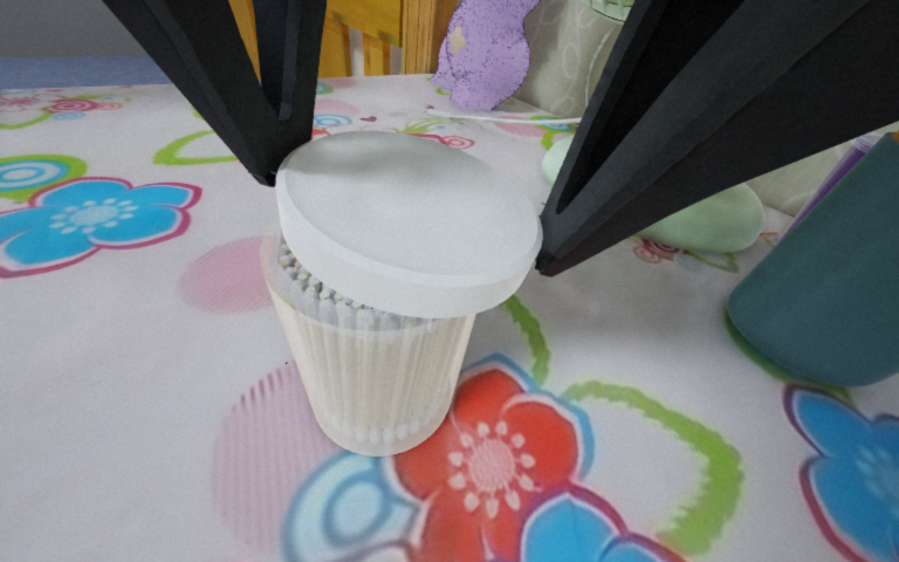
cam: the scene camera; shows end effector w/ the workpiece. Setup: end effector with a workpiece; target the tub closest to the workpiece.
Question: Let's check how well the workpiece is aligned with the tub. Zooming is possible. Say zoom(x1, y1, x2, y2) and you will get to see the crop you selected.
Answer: zoom(180, 0, 670, 490)
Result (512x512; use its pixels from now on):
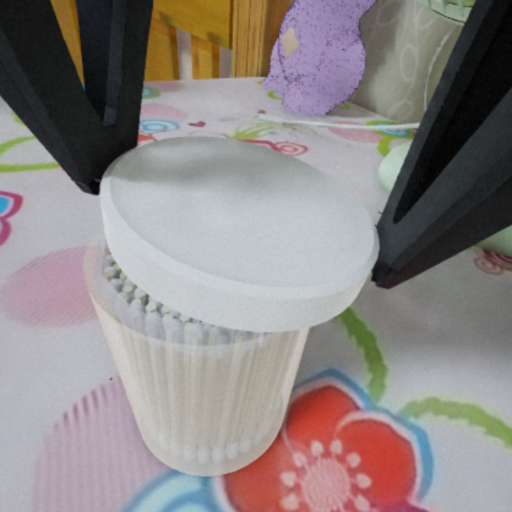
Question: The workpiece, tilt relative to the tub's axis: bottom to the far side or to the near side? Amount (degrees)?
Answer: far side, 1.3°
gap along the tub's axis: 6.9 mm
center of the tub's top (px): [212, 249]
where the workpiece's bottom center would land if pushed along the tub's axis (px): [243, 257]
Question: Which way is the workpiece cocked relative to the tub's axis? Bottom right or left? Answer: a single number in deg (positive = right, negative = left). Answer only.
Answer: -6.5
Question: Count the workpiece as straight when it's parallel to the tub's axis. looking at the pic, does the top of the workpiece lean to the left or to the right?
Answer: right
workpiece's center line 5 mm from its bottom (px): [249, 212]
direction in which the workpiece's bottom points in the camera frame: [-0.25, 0.69, 0.68]
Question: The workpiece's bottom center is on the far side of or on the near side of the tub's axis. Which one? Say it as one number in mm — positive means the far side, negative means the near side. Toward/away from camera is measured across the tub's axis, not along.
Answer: -2.4
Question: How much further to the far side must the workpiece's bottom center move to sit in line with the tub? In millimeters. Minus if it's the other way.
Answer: +2.4
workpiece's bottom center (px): [245, 232]
